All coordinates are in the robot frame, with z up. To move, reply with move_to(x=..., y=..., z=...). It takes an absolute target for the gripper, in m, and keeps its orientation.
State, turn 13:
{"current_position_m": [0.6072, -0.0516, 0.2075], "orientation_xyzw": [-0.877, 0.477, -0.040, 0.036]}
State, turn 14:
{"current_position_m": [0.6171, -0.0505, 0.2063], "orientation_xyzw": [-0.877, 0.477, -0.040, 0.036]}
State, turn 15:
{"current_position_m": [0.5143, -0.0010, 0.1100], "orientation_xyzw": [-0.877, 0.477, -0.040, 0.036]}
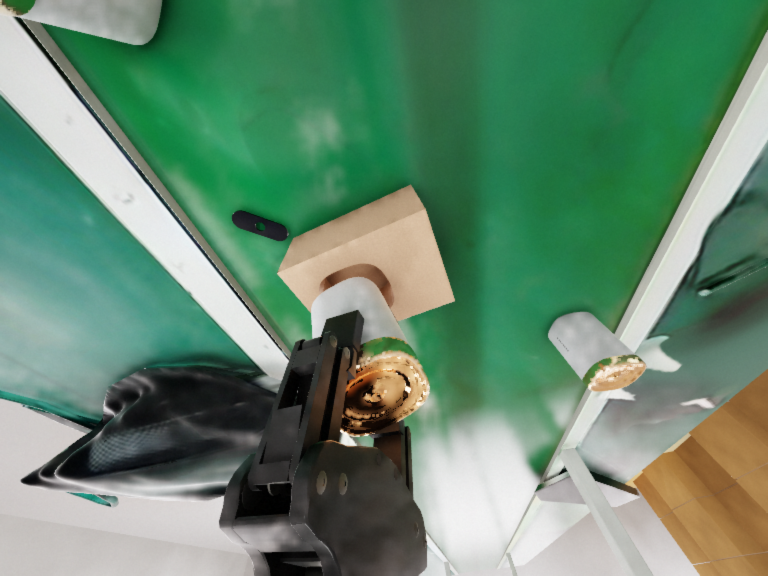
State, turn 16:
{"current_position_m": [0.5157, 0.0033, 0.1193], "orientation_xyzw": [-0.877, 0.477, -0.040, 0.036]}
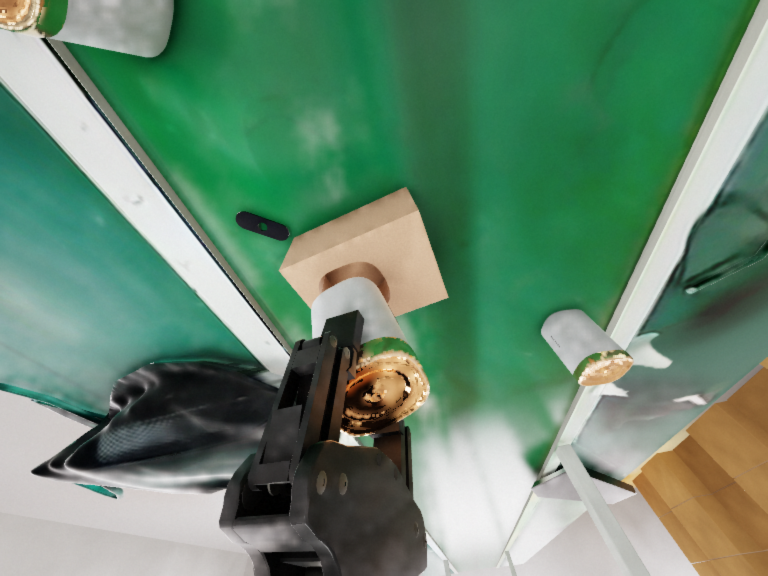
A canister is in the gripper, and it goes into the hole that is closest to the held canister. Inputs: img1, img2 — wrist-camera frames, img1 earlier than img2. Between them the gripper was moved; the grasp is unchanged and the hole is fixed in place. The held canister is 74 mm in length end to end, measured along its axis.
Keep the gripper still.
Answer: move_to(x=0.5157, y=0.0033, z=0.1193)
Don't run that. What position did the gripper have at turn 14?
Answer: [0.6171, -0.0505, 0.2063]
